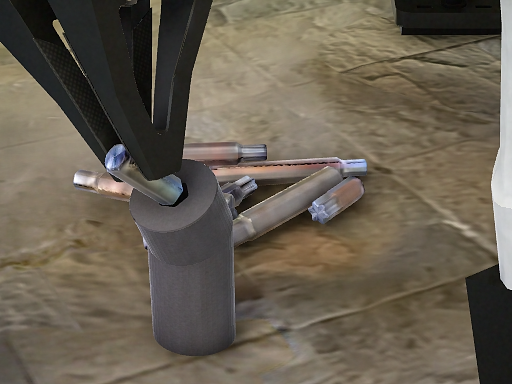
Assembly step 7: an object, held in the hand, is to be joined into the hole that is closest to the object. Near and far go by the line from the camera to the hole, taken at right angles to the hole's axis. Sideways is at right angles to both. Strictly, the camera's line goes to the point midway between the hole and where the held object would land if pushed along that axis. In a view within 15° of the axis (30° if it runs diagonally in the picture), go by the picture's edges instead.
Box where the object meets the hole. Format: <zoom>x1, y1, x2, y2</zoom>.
<zoom>100, 100, 230, 230</zoom>
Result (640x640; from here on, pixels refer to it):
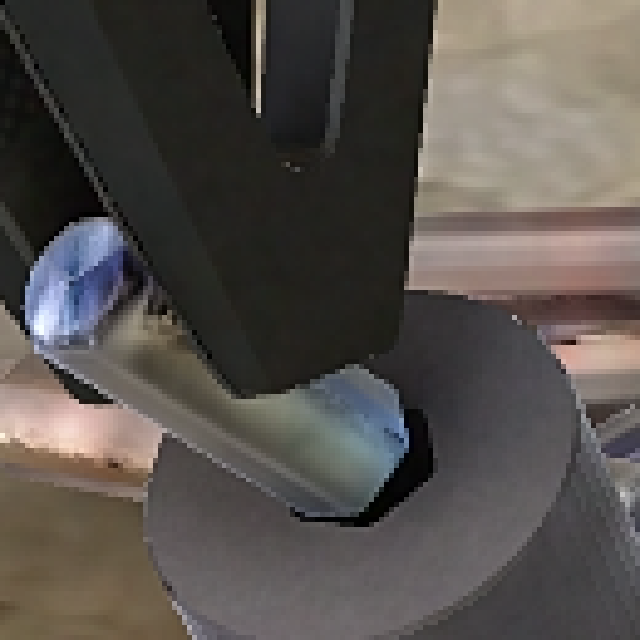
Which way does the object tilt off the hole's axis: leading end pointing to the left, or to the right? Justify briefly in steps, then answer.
Leading end at (355, 455)
20 mm back along its center line: (170, 339)
If it were straight, that would be at (269, 278)
The difference has a component of 116.3 px to the left
At about 14.51 px/mm, that's 116.3 / 14.51 = 8.0 mm
Its rear end leans asin(8.0 / 20) = 24° that way, so its leading end points to the right
Answer: right
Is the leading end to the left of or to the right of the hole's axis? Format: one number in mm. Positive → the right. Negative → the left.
+0.1
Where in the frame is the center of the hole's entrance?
(358, 463)
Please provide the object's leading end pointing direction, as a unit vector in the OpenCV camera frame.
[0.59, 0.40, 0.70]
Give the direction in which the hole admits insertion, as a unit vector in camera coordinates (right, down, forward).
[0.24, 0.61, 0.75]
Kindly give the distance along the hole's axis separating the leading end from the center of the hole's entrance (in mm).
1.9 mm
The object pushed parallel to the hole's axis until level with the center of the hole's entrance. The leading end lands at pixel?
(363, 471)
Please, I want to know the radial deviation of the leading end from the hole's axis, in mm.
0.9 mm
